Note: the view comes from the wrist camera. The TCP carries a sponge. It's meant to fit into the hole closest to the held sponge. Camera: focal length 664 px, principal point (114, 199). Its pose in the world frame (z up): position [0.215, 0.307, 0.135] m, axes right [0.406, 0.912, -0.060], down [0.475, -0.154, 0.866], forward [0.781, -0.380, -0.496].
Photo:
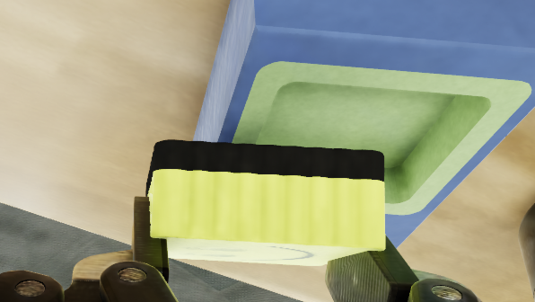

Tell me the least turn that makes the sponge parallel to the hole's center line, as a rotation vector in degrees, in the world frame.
[-8, -18, 0]
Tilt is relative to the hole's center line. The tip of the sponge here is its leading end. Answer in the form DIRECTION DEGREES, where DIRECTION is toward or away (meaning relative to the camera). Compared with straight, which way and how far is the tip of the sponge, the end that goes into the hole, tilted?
toward 19
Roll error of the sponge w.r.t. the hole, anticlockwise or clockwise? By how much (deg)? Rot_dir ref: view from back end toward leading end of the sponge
anticlockwise, 2 deg
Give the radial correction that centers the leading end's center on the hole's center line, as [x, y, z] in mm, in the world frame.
[17.3, 23.7, 0.0]
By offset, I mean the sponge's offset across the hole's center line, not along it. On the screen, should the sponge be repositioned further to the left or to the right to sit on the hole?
It should be repositioned further to the right.
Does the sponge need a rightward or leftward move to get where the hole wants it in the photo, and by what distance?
Rightward, 25.7 mm
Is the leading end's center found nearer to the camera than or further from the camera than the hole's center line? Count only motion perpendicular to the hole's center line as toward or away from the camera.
nearer
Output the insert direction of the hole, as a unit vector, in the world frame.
[0.00, 0.00, -1.00]
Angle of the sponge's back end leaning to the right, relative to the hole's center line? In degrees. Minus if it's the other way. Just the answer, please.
-5
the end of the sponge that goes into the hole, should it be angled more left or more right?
left
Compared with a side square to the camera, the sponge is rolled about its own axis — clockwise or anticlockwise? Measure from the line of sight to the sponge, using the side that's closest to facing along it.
clockwise
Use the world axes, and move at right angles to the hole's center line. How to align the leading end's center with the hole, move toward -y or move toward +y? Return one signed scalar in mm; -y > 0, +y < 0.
-23.7
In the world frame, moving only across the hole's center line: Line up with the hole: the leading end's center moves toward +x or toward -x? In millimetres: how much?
+x, 17.3 mm
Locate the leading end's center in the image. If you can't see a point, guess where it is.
(249, 169)
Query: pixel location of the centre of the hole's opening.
(351, 150)
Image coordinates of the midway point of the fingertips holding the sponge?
(243, 235)
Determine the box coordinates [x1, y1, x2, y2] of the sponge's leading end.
[145, 137, 391, 192]
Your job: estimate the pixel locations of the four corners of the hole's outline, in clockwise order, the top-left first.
(281, 80), (499, 97), (404, 204), (235, 191)
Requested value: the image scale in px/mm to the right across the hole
4.0
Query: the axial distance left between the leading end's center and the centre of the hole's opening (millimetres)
11.6 mm
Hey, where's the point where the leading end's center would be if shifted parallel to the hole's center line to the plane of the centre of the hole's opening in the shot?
(247, 131)
